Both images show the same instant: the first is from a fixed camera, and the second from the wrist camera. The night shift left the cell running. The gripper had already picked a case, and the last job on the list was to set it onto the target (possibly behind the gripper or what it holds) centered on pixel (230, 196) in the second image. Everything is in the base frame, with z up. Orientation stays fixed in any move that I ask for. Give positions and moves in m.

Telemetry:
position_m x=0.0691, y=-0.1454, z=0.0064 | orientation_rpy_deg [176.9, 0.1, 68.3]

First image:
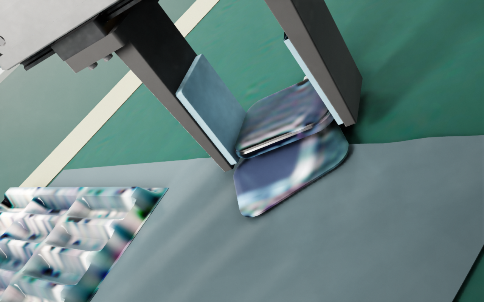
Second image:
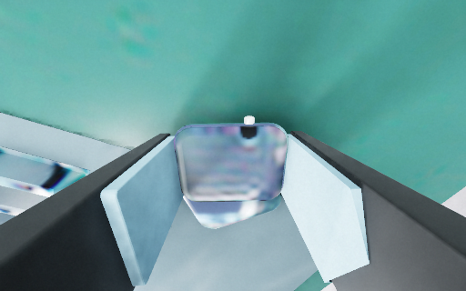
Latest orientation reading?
[176.9, 0.1, 68.3]
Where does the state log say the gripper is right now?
x=0.0691, y=-0.1454, z=0.0064
